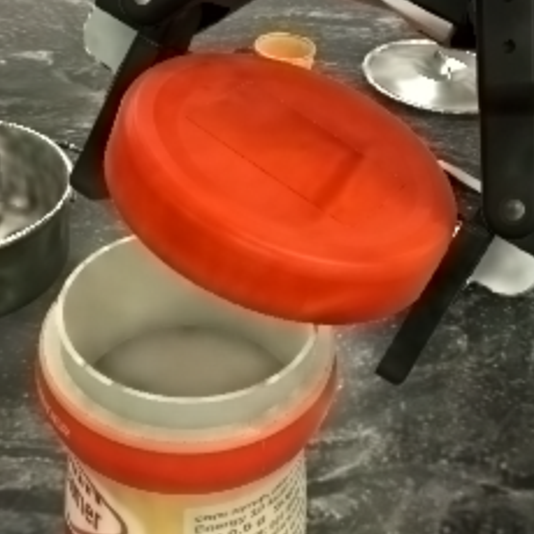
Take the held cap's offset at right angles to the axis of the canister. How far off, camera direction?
7.1 mm too close to the camera.
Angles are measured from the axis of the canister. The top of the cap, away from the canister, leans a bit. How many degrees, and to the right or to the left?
15° to the right
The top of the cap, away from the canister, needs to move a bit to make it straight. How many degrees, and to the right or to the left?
15° to the left
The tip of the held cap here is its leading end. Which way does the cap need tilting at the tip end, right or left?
Right
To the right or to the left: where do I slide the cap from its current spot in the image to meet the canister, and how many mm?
To the left, 18.4 mm
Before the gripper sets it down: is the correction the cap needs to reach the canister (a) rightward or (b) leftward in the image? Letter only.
b
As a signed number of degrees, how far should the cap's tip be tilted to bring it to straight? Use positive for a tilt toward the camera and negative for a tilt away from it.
+2°
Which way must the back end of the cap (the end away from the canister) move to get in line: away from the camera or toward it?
Away from the camera
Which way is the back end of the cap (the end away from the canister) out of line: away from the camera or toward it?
Toward it
